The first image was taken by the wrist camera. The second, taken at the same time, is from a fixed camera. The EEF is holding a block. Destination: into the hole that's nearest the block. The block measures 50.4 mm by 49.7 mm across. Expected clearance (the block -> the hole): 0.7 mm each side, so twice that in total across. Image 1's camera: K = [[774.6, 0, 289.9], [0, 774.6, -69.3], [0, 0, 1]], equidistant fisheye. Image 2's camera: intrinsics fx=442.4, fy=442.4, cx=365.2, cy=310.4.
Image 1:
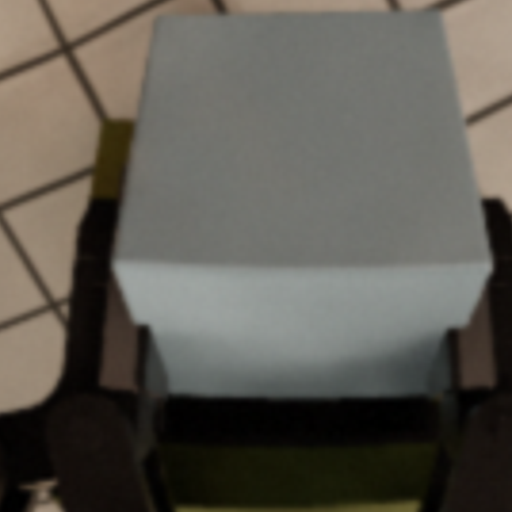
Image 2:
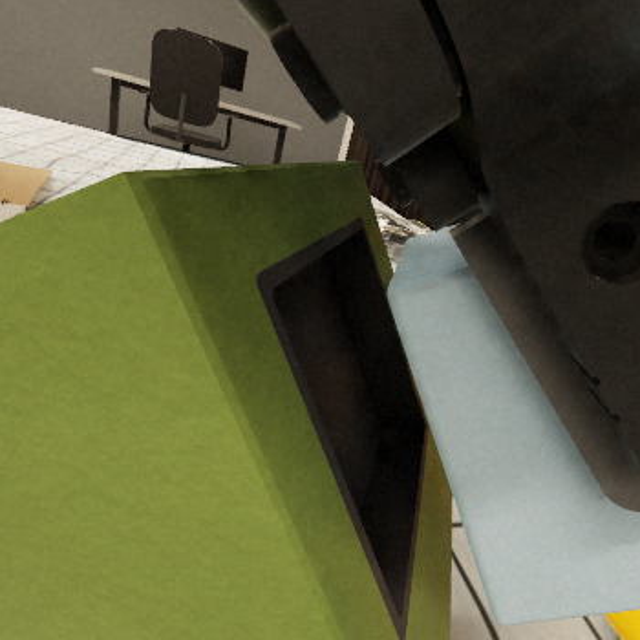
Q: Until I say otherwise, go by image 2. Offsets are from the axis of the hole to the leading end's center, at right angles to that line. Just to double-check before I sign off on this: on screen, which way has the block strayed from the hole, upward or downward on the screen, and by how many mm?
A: Downward, 3 mm

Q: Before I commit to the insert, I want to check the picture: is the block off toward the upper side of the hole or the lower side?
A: It's off toward the lower side in the picture.

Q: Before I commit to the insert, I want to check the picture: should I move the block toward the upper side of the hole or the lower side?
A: Move it toward the upper side in the picture.

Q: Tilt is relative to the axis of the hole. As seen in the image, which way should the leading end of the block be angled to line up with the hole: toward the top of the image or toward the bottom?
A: top

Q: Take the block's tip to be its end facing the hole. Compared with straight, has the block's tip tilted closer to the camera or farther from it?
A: Closer to the camera.

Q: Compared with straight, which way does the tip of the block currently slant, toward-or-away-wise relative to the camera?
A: Toward the camera

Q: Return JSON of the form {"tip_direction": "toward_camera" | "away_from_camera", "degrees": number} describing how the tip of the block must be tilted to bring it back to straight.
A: {"tip_direction": "away_from_camera", "degrees": 4}
